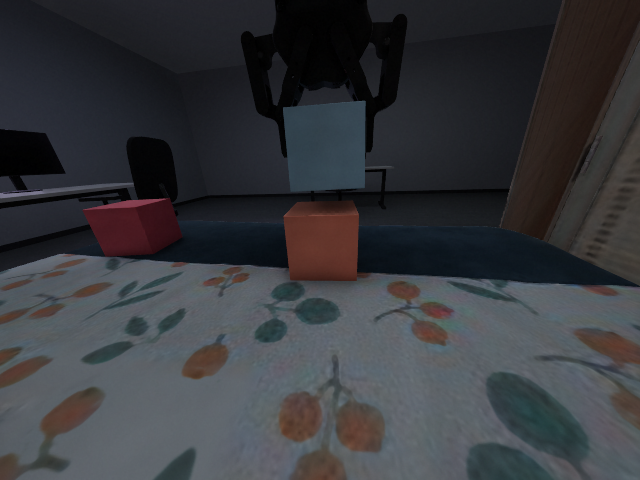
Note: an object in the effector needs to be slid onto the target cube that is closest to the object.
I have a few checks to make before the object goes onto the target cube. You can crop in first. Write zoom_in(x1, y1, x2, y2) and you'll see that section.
zoom_in(240, 70, 420, 250)
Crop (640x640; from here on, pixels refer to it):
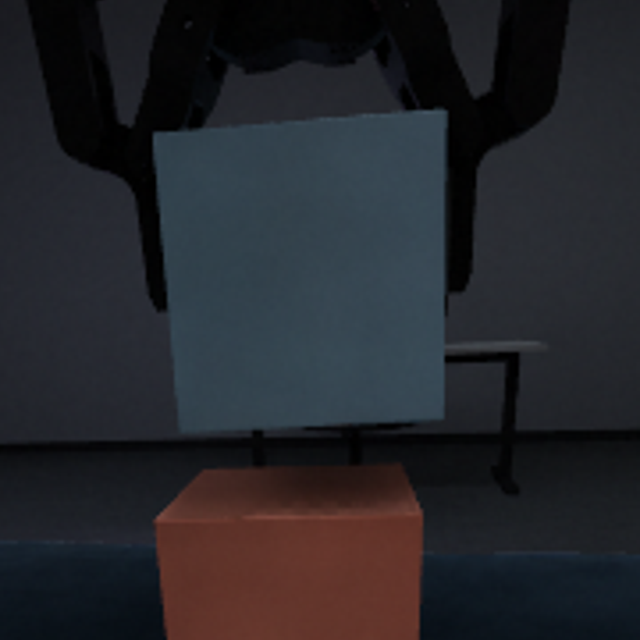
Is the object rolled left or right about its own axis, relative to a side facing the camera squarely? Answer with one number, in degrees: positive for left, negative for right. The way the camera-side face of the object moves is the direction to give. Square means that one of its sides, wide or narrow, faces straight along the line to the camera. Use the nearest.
+1
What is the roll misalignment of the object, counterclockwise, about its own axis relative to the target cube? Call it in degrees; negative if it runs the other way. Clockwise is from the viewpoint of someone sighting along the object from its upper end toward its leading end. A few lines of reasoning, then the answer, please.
Across its leading end, its midline runs from (202, 432) to (426, 420)
Matched to the target cube, that would run from (203, 432) to (426, 420)
So it's rolled about 1° counterclockwise
So: +1
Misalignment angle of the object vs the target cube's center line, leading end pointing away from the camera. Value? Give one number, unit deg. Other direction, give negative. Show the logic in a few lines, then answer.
If it were straight, the object would be seen about 83° from end-on
It's seen about 90° from end-on
Its upper end leans 90 - 83 = 7° farther from the camera, so its leading end points closer to the camera
So: -7
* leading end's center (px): (313, 426)
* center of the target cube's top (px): (294, 487)
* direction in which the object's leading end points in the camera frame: [0.05, 0.97, 0.25]
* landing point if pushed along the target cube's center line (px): (314, 478)
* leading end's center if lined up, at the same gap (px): (292, 432)
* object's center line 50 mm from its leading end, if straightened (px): (308, 245)
